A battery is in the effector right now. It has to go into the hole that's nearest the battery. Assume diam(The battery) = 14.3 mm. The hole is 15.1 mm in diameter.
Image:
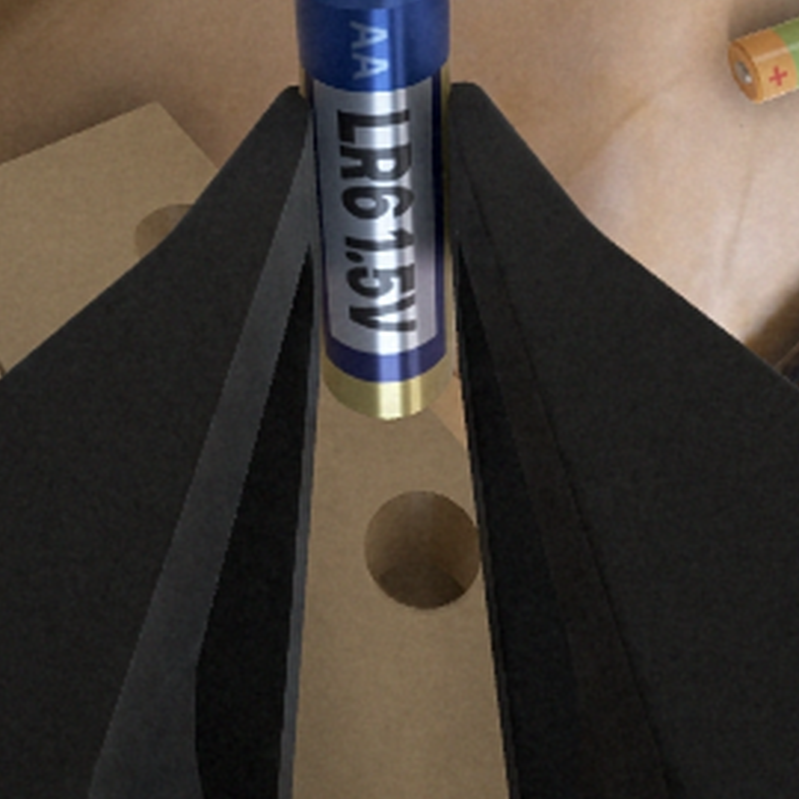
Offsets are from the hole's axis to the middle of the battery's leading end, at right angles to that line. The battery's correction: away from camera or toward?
Away from the camera.
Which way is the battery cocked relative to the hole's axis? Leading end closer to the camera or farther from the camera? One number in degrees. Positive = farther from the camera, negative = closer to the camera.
-1.1
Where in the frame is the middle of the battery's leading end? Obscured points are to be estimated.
(388, 367)
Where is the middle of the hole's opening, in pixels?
(422, 547)
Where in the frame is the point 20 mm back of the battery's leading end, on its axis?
(381, 222)
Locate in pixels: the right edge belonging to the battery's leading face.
(455, 370)
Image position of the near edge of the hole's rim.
(420, 609)
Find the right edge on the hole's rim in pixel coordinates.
(481, 552)
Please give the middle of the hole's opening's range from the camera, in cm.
17.5 cm
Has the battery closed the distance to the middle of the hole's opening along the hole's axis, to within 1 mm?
No
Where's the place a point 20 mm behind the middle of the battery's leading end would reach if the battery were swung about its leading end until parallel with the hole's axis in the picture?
(395, 226)
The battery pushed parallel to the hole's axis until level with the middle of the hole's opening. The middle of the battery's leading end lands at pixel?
(377, 607)
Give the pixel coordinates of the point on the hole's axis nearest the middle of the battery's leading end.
(439, 312)
